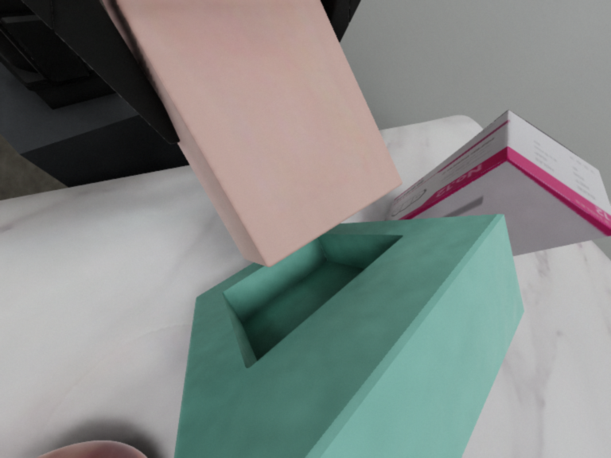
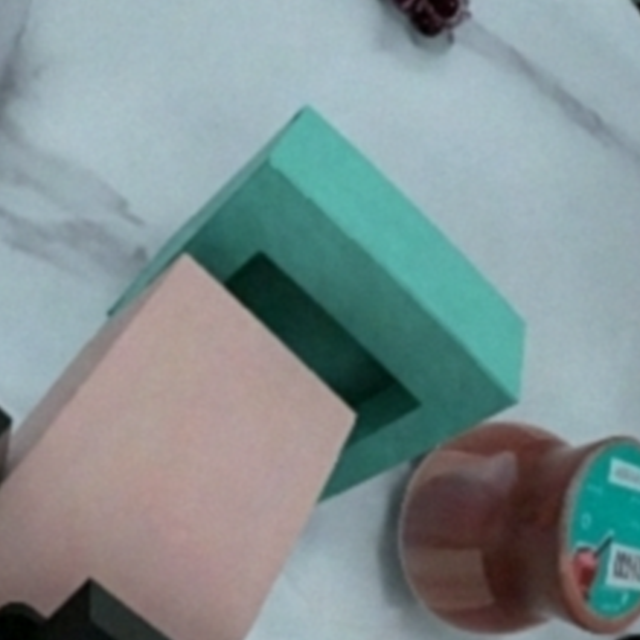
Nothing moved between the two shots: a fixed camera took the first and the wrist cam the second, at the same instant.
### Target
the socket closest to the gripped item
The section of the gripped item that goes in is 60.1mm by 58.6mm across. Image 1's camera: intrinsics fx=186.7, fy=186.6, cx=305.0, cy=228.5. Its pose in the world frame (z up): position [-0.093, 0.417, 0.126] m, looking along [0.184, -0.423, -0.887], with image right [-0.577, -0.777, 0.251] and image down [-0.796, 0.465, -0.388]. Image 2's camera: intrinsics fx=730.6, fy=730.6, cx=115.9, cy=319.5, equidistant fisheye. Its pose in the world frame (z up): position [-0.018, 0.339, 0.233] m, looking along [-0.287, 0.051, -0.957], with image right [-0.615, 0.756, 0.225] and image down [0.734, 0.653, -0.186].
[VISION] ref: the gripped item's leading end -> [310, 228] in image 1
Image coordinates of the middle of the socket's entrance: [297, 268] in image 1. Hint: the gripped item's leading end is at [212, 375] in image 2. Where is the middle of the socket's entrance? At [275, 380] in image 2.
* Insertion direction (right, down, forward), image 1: [0.41, 0.89, 0.21]
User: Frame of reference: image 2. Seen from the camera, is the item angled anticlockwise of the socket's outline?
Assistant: No
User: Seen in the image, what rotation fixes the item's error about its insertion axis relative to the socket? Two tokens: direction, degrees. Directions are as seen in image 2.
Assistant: anticlockwise 2
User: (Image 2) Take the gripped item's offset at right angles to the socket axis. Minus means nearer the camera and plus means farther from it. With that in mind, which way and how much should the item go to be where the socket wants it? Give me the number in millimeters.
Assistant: +1.6 mm
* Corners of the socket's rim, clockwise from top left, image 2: [141, 357], [259, 249], [425, 405], [285, 480]
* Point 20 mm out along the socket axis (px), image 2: [251, 429]
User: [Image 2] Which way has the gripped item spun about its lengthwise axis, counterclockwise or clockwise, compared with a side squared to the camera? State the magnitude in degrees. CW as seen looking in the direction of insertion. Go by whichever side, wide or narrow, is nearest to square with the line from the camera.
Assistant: Clockwise, 16 degrees
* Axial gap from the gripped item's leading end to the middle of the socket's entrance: 0.0112 m
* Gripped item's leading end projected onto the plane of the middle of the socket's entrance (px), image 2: [227, 350]
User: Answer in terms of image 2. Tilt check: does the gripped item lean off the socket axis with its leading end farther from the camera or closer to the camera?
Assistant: Closer
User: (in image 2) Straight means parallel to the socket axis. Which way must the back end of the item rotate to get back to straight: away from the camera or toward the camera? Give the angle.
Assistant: Toward the camera, 7°
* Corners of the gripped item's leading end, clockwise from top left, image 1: [244, 259], [327, 212], [404, 183], [267, 270]
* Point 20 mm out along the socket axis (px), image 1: [276, 226]
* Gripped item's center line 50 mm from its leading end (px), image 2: [116, 520]
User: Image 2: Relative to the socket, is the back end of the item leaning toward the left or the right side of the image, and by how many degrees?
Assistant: Toward the left side, 2 degrees
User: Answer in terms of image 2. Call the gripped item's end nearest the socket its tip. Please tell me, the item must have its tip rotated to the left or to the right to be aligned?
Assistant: To the left.
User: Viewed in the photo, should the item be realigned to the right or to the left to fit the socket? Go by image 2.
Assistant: Right
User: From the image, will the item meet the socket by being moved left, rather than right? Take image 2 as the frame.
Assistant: No
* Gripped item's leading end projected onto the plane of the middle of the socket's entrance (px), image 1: [320, 249]
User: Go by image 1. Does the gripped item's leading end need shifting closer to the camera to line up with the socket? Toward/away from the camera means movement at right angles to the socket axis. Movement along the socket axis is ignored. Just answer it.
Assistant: Yes
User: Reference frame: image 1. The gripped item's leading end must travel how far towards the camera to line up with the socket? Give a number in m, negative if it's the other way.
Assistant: +0.0094
